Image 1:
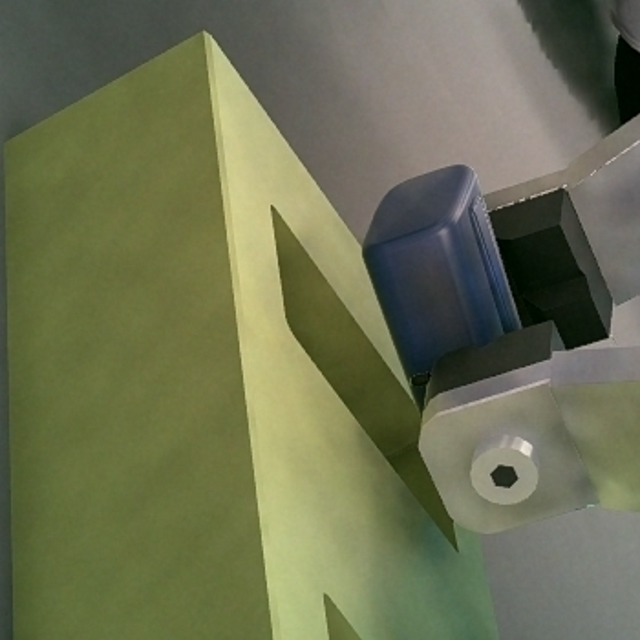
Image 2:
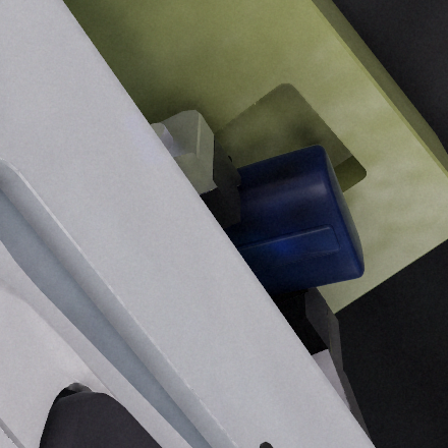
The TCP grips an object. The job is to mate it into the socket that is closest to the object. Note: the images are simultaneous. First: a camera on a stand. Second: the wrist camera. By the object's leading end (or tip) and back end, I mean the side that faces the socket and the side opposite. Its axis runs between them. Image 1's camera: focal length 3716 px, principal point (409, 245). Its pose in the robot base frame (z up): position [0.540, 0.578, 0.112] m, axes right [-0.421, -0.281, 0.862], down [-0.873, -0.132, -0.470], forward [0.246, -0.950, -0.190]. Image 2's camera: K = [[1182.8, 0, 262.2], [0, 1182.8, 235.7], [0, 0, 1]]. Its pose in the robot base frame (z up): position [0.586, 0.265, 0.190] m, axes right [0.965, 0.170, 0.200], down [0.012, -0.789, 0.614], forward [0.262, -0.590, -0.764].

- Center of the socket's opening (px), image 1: (364, 380)
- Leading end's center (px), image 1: (413, 356)
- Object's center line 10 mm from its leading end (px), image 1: (489, 336)
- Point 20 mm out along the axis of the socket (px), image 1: (503, 305)
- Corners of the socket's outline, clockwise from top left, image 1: (269, 200), (435, 429), (460, 562), (286, 326)
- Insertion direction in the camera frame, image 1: [-0.86, 0.47, 0.19]
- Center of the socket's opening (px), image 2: (240, 191)
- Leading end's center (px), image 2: (246, 214)
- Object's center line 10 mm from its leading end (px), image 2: (244, 247)
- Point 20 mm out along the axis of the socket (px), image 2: (261, 257)
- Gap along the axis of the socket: 6.9 mm
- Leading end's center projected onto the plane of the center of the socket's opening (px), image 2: (239, 192)
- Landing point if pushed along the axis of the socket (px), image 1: (365, 382)
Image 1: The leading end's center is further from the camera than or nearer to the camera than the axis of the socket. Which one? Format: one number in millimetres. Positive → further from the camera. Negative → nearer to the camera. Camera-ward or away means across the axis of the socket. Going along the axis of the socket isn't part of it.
0.2
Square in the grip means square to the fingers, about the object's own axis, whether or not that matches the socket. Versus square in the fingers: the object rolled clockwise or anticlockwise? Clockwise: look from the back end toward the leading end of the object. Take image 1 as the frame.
Clockwise
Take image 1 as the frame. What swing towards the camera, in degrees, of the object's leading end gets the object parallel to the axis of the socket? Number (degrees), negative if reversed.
3
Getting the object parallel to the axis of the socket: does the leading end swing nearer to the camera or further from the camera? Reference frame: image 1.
Nearer
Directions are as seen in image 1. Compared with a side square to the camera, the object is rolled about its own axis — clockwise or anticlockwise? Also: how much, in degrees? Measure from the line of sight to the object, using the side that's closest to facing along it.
Anticlockwise, 20°
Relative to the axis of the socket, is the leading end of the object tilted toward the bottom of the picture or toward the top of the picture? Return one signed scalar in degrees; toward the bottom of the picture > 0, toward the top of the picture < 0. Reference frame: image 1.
-13
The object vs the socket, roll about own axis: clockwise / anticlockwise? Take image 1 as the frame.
Clockwise
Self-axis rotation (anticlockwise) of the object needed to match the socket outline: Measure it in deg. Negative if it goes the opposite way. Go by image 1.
16
